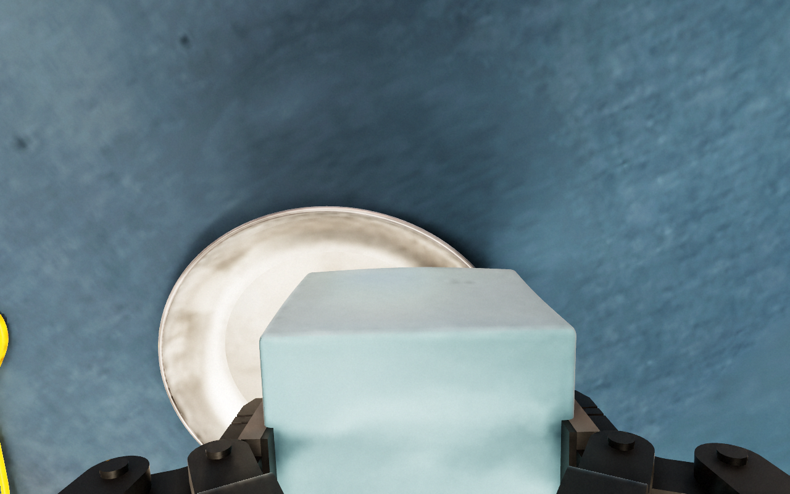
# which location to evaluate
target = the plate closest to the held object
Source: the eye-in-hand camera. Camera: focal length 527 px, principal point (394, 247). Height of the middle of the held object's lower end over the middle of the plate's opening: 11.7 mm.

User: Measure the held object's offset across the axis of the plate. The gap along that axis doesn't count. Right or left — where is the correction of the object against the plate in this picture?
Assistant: Left
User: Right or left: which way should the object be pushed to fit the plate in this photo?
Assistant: It should be pushed to the left.
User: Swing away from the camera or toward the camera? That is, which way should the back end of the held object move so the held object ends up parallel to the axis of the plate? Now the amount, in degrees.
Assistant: Away, 15°
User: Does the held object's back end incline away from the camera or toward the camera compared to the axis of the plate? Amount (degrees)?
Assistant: Toward, 15°
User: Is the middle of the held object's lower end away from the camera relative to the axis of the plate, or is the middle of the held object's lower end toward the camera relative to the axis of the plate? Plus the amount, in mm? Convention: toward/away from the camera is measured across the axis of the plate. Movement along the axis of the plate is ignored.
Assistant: Toward, 17.9 mm
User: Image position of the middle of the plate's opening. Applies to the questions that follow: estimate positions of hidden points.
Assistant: (336, 376)
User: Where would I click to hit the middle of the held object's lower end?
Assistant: (415, 362)
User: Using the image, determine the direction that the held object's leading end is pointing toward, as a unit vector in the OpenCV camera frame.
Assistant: [0.00, -0.15, 0.99]
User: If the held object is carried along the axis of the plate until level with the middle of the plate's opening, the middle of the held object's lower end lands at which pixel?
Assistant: (414, 344)
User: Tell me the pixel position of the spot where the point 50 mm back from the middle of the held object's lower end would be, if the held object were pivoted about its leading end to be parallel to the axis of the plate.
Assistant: (416, 475)
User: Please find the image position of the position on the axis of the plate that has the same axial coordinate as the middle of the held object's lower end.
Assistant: (332, 396)
